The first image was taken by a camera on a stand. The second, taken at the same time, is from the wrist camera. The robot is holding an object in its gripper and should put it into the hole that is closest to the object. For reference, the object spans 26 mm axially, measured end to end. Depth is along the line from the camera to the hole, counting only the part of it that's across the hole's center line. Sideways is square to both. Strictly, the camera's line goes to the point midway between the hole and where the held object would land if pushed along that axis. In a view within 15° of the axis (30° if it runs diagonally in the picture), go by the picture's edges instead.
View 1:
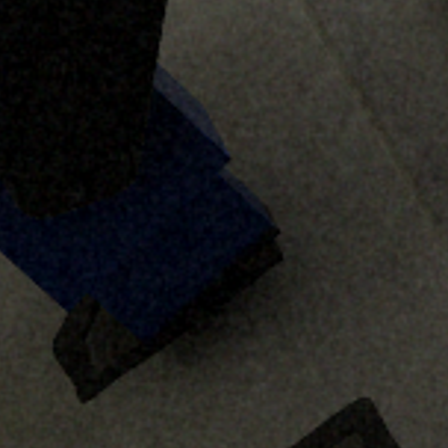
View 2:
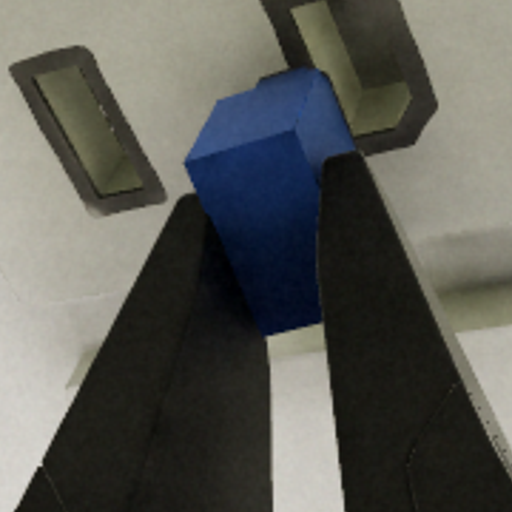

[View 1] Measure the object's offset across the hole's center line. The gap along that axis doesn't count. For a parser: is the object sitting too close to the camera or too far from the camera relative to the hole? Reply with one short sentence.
It is too close to the camera.
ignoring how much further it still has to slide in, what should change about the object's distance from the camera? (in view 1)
make it farther
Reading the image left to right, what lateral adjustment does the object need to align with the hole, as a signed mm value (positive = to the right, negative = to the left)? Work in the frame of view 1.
-4.4 mm
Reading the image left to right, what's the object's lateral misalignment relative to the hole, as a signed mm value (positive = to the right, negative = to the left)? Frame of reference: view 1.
+4.4 mm
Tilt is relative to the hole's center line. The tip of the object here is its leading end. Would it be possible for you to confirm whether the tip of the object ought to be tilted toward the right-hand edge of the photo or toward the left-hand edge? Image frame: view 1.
It ought to be tilted toward the left-hand edge.
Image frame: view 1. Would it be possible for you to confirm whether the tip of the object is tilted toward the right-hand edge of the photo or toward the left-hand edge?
It is tilted toward the right-hand edge.
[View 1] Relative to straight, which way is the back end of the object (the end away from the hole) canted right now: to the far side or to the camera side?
Far side
